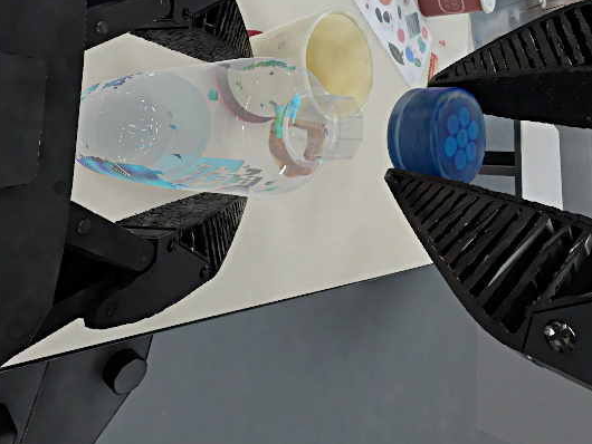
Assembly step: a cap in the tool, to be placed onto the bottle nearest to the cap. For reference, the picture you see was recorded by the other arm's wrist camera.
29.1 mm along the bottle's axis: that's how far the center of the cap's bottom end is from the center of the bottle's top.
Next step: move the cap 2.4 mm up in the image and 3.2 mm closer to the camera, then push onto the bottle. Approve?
Not yet. Swing the cap's tail end 12 deg farther from the camera, pivoting on its leading end. Then make that move, and slide it straight on.
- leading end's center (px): (418,135)
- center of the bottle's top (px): (344,127)
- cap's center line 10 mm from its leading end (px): (444,136)
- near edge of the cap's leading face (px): (385,134)
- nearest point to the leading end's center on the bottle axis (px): (414,127)
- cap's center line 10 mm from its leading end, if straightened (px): (447,135)
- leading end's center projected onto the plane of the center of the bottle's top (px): (349,133)
